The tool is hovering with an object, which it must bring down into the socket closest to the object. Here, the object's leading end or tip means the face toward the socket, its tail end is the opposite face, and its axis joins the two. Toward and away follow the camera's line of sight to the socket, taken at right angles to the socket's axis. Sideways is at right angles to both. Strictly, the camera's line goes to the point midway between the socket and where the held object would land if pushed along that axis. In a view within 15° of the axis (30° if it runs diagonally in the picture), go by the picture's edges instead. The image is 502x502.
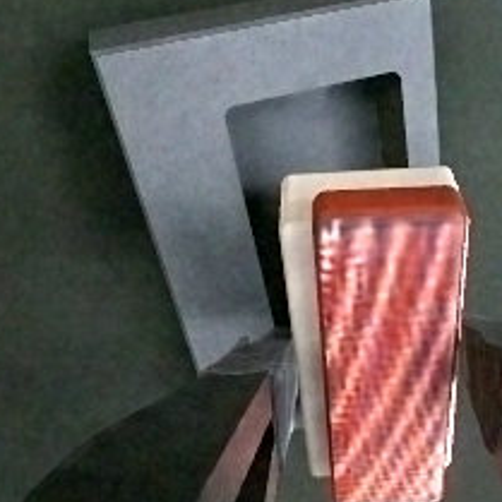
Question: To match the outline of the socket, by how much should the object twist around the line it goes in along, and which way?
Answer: Anticlockwise, 4°.
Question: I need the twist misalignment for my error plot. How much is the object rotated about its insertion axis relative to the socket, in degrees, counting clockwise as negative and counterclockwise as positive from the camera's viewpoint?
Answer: -4°
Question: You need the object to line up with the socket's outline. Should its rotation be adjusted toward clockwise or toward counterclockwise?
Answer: It should be adjusted toward counterclockwise.
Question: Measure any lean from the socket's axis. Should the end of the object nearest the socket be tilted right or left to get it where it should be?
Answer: left
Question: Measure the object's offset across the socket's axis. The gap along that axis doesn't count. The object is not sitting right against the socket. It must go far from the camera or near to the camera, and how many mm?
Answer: Near to the camera, by 12.4 mm.
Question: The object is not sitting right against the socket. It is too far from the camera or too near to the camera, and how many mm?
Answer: Too far from the camera, by 12.4 mm.
